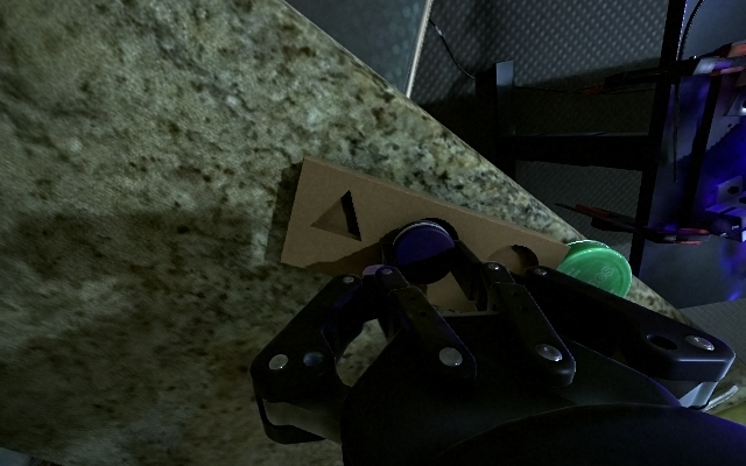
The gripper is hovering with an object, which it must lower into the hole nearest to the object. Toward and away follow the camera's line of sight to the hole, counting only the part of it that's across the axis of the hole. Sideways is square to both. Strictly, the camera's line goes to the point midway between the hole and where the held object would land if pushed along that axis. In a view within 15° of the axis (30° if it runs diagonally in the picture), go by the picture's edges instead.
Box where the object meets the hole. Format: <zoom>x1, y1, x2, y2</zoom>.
<zoom>330, 160, 490, 320</zoom>
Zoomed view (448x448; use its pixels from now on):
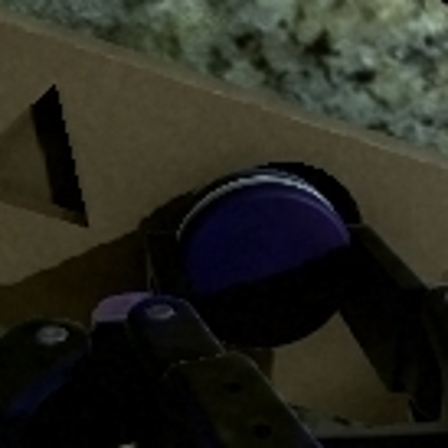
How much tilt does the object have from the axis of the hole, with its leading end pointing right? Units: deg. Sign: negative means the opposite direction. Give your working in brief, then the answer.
Leading end at [253, 247]
10 mm back along its center line: [262, 265]
If it were straight, that would be at [262, 265]
The difference has a component of 0.1 px left
At about 4.49 px/mm, that's 0.1 / 4.49 = 0.0 mm
Its tail end leans asin(0.0 / 10) = 0° that way
Answer: 0
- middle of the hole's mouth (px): [277, 243]
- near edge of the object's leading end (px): [215, 178]
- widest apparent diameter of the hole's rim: 173 px
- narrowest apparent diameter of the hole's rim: 152 px
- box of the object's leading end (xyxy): [169, 168, 337, 321]
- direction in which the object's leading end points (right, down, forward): [-0.02, -0.34, 0.94]
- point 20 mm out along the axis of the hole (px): [299, 280]
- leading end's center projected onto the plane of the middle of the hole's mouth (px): [252, 246]
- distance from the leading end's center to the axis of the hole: 6.0 mm
